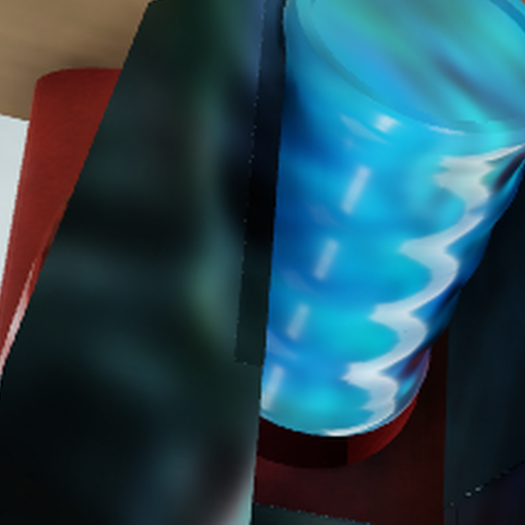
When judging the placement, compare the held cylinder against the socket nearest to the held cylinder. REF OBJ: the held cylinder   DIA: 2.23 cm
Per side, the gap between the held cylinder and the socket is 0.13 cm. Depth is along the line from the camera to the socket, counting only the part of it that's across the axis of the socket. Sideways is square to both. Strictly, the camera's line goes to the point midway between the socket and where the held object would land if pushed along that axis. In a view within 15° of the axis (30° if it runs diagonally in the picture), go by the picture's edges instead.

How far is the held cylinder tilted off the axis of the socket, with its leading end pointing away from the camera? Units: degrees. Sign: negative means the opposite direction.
-8.9
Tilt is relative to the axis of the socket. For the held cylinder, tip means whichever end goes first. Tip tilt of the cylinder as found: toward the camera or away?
As found, the tip is tilted 8.9° toward the camera.
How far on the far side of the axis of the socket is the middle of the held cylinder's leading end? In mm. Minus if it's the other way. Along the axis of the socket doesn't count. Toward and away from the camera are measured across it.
-2
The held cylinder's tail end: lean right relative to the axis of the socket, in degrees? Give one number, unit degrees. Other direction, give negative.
-6.8
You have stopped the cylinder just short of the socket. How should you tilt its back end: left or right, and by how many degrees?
Right, 6.8°
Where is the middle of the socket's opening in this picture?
(295, 333)
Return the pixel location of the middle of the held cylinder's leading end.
(303, 329)
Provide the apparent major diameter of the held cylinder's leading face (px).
255
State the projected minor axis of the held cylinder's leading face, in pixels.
189
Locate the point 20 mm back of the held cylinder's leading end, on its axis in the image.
(371, 172)
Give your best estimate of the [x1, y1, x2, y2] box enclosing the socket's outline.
[164, 214, 421, 468]
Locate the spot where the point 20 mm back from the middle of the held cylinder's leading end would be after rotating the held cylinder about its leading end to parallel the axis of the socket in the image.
(381, 211)
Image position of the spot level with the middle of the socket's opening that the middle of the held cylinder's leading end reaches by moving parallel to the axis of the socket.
(288, 351)
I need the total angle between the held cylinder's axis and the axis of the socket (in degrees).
11.2
